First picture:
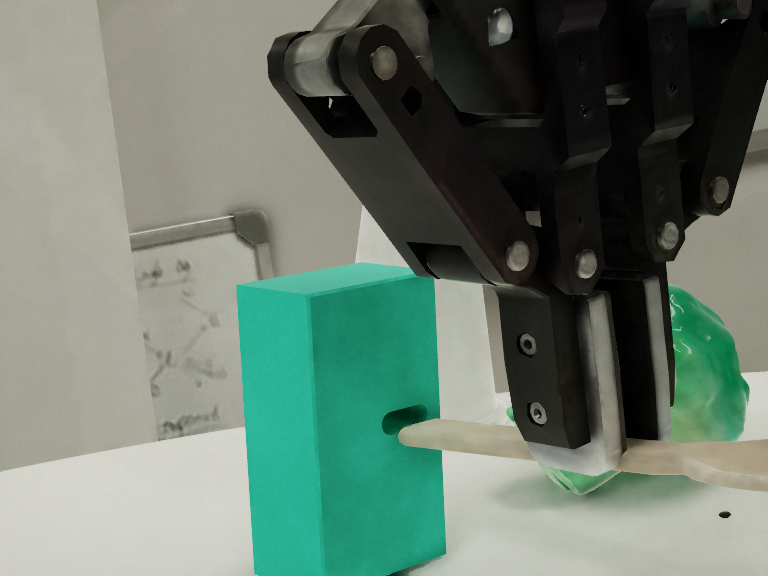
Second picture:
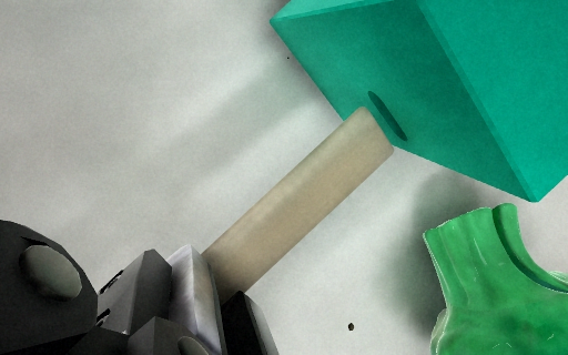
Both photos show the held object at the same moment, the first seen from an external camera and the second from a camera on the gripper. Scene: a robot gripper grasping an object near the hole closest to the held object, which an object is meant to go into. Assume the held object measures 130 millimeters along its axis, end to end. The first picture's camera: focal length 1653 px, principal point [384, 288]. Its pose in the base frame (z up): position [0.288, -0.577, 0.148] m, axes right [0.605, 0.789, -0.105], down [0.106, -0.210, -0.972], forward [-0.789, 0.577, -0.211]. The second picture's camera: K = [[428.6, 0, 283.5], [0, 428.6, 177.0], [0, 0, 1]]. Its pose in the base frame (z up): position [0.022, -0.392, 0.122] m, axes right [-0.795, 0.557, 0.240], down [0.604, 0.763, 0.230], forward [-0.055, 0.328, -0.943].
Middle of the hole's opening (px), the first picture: [405, 419]
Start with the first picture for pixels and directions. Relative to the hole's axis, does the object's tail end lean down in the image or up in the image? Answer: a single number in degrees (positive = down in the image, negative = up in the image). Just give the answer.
-5
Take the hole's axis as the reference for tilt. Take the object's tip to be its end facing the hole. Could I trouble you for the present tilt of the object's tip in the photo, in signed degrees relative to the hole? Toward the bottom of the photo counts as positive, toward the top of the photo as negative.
+5°
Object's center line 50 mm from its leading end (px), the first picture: [576, 446]
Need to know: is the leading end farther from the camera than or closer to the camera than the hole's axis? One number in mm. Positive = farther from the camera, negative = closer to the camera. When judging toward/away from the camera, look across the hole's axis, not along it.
+3.2
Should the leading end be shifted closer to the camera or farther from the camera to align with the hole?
Closer
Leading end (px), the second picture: [379, 128]
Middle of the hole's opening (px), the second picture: [387, 116]
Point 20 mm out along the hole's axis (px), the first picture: [466, 432]
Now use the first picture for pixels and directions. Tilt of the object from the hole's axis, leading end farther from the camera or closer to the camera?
Farther
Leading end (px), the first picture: [418, 431]
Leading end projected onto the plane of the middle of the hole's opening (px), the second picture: [386, 122]
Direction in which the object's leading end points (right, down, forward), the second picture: [0.73, -0.68, 0.12]
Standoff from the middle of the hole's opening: 2.1 mm
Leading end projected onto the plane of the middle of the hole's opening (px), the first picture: [412, 430]
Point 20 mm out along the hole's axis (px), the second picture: [319, 179]
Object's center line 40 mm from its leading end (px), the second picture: [248, 252]
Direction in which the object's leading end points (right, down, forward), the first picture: [-0.65, 0.00, 0.76]
